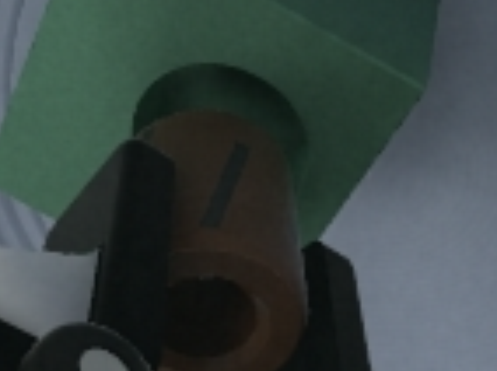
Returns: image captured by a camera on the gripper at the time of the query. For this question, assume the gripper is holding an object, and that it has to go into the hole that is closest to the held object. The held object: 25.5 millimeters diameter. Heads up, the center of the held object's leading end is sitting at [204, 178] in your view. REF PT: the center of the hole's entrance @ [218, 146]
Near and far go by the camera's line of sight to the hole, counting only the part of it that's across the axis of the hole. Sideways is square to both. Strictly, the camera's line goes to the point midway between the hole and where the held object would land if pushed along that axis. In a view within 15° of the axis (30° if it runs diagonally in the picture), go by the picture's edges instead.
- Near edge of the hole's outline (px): [253, 73]
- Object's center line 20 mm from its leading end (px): [203, 265]
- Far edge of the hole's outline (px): [187, 211]
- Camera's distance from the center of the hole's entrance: 14.5 cm
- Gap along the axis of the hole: 7.0 mm
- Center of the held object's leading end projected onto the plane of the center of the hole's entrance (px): [215, 154]
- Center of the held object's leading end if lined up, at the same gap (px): [207, 170]
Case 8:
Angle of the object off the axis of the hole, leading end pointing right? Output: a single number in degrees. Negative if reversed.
-14
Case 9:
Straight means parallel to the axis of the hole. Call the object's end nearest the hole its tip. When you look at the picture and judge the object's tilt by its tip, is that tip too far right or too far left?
The tip is too far left.
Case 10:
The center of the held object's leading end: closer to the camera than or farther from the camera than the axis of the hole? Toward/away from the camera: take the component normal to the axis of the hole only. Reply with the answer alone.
Farther
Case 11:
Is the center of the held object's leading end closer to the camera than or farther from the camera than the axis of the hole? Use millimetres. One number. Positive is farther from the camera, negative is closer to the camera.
1.6
